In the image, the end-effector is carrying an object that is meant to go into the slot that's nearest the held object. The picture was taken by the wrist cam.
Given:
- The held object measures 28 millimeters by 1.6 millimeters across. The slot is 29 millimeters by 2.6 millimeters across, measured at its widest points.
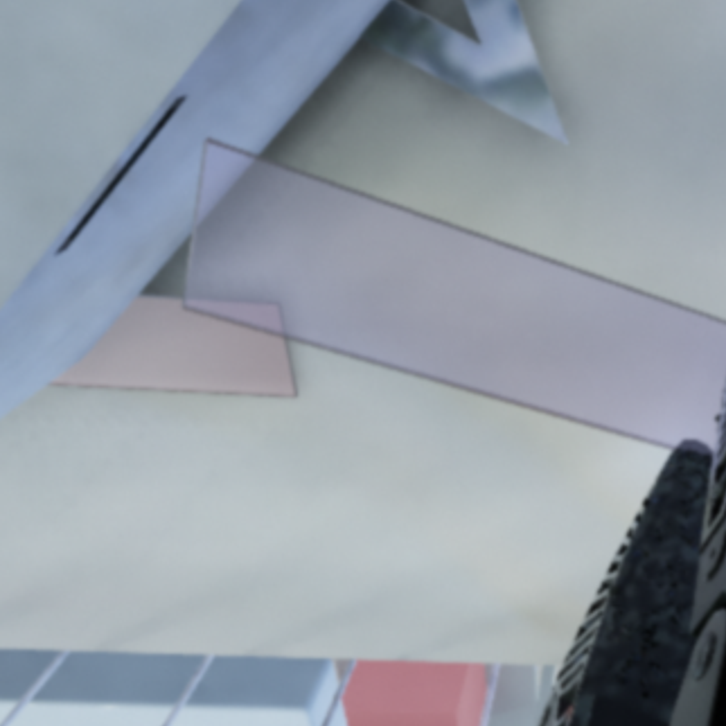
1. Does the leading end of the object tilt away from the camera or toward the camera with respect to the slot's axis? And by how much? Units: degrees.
Away, 9°
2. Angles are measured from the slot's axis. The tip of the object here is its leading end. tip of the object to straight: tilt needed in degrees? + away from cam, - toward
-9°
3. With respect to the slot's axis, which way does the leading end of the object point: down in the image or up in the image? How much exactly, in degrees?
Down, 24°
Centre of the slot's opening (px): (118, 178)
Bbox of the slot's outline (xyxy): [61, 106, 178, 245]
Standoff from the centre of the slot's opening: 0.0114 m
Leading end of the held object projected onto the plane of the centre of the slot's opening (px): (122, 169)
